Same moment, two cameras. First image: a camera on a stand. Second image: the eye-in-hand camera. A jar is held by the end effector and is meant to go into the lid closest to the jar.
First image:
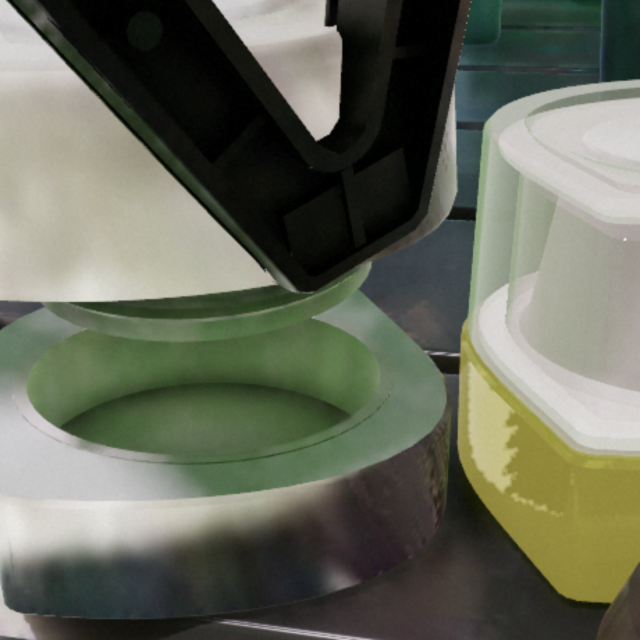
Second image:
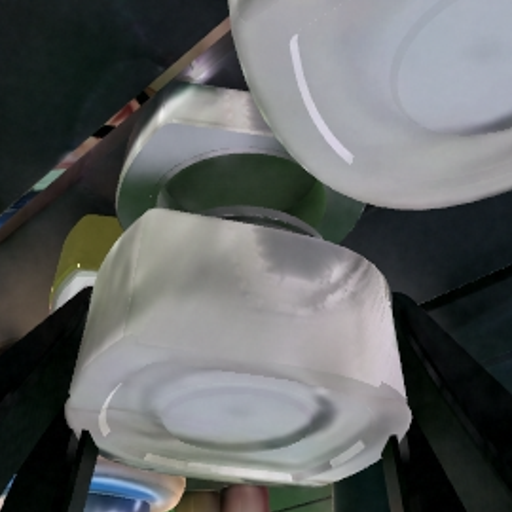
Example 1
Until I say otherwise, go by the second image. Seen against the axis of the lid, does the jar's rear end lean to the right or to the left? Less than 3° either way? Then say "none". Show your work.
Leading end at [242, 263]
20 mm back along its center line: [238, 365]
If it were straight, that would be at [246, 369]
The difference has a component of 7.7 px to the left
At about 5.79 px/mm, that's 7.7 / 5.79 = 1.3 mm
Its rear end leans asin(1.3 / 20) = 4° that way, so its leading end points to the right
=> Left
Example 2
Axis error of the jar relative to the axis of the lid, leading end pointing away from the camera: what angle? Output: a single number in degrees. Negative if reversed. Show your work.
Leading end at [242, 263]
20 mm back along its center line: [238, 365]
If it were straight, that would be at [246, 369]
The difference has a component of 3.2 px nearer to the camera
At about 2.33 px/mm, that's 3.2 / 2.33 = 1.4 mm
Its rear end leans asin(1.4 / 20) = 4° that way, so its leading end points further from the camera
=> 4
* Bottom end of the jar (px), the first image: [201, 260]
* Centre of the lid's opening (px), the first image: [203, 369]
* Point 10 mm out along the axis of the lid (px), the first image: [200, 282]
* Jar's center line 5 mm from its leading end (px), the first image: [198, 216]
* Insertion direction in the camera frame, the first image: [0.03, 0.94, 0.33]
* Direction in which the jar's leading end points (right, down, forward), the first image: [0.05, 0.91, 0.42]
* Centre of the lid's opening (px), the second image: [242, 210]
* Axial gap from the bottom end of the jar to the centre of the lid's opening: 12.6 mm
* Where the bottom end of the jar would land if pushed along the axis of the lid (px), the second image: [240, 211]
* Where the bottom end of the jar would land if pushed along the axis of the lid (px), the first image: [205, 370]
